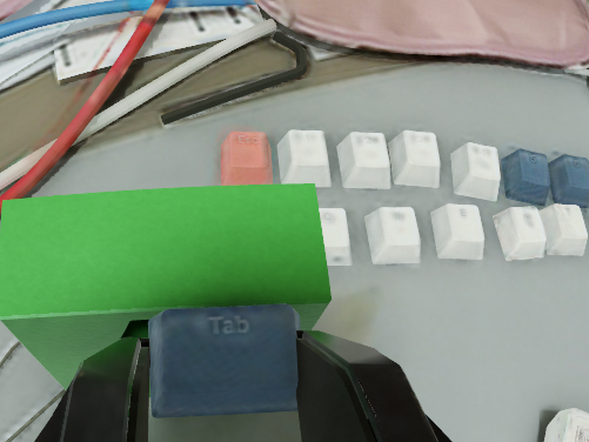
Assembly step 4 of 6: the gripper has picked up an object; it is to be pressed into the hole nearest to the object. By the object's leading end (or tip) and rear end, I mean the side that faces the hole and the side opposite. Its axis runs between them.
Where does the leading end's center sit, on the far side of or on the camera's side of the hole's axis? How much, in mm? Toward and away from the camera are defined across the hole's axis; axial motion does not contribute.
Camera's side, 13.5 mm
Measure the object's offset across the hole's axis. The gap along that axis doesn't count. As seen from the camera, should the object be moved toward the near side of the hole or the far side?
far
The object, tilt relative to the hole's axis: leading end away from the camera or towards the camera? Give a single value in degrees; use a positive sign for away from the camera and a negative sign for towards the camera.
-4
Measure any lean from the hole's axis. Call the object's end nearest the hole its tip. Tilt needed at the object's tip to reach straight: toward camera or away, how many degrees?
Away, 4°
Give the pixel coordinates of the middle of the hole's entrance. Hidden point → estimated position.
(195, 326)
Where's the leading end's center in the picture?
(225, 308)
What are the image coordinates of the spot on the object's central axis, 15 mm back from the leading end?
(231, 393)
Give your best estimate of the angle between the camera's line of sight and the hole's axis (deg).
73°
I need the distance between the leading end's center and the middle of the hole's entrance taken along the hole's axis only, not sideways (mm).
1.1 mm
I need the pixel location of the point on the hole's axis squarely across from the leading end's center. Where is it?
(195, 332)
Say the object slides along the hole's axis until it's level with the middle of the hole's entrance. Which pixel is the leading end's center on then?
(225, 302)
